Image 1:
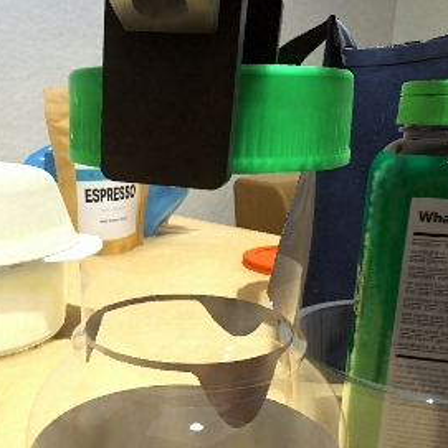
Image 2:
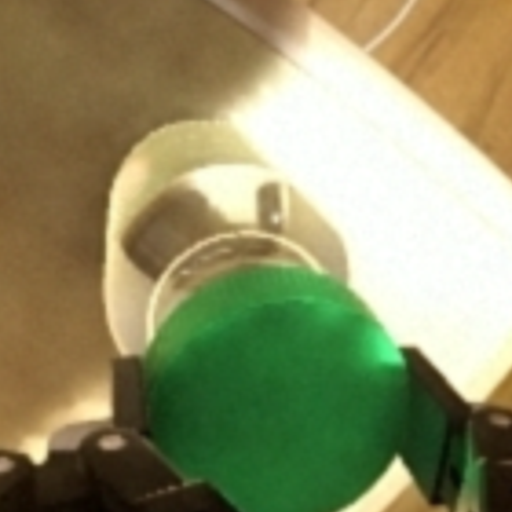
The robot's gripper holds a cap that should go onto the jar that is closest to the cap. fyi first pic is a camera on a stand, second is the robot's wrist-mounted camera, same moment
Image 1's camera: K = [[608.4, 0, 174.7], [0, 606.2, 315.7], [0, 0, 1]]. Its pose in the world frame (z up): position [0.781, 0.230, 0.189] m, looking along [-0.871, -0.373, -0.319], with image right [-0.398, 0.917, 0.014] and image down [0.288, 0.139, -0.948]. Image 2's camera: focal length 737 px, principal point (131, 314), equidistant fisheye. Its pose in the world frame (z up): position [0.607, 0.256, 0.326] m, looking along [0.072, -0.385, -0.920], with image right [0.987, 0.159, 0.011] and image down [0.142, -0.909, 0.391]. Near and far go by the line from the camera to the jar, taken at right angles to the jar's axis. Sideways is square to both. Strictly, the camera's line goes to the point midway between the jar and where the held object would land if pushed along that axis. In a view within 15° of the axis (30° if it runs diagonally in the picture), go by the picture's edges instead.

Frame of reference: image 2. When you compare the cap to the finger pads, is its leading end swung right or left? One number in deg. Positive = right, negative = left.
-1

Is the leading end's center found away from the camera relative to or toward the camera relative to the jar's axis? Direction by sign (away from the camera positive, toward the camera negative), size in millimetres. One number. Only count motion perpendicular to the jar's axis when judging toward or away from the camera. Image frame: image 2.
-3.3

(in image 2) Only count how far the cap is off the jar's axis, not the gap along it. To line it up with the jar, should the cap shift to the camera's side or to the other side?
the other side

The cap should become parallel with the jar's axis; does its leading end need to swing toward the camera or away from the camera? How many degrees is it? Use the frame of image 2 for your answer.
Away, 1°
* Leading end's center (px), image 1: (207, 158)
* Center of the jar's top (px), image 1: (188, 331)
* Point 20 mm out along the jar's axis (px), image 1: (190, 250)
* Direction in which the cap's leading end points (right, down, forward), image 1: [-0.01, 0.94, 0.34]
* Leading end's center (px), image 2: (267, 388)
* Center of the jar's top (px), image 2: (244, 328)
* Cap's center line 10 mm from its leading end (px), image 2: (276, 410)
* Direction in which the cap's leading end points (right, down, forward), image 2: [-0.03, -0.39, 0.92]
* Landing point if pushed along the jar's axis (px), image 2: (242, 318)
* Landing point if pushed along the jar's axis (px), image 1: (202, 331)
